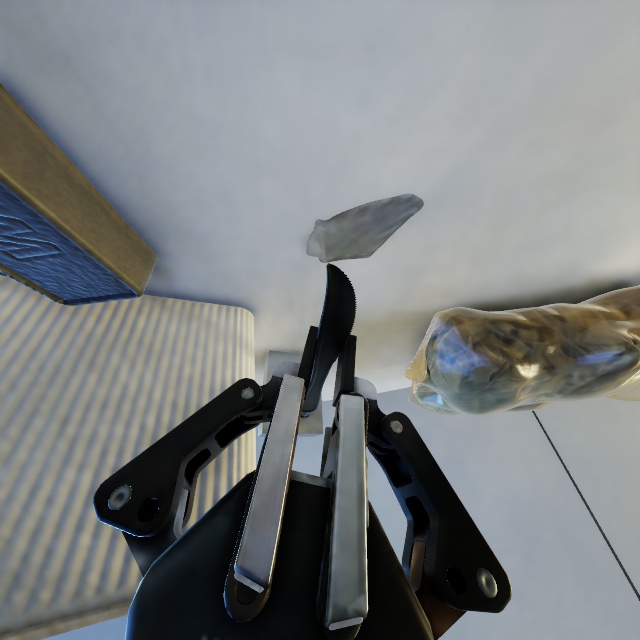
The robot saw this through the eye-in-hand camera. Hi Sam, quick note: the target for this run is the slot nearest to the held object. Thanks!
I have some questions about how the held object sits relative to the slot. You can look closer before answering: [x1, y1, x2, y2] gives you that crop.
[270, 340, 370, 440]
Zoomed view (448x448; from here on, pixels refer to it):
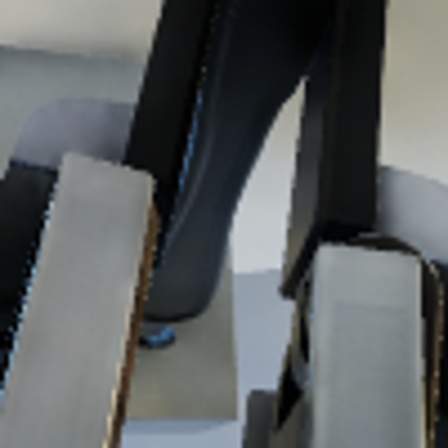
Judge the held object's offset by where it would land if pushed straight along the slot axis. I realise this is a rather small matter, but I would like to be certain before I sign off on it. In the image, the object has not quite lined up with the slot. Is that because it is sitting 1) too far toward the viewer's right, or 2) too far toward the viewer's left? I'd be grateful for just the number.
1
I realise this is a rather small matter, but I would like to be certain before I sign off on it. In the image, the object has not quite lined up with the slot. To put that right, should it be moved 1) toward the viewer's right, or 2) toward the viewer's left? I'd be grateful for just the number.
2
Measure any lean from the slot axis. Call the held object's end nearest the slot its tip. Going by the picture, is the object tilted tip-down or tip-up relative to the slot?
tip-down
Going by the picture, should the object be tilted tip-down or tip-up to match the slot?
tip-up
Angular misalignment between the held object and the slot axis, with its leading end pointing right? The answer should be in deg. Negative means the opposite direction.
14
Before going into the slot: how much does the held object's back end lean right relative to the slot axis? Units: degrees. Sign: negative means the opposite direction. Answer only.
-14
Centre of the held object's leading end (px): (164, 318)
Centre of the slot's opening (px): (133, 334)
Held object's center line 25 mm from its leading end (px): (175, 283)
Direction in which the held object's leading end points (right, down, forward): [-0.13, 0.62, 0.77]
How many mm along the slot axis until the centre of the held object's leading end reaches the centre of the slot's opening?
Hard to tell from this far: probably 1 to 28 mm. A closer look would settle it.
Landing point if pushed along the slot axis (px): (150, 327)
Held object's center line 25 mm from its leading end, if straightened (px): (203, 294)
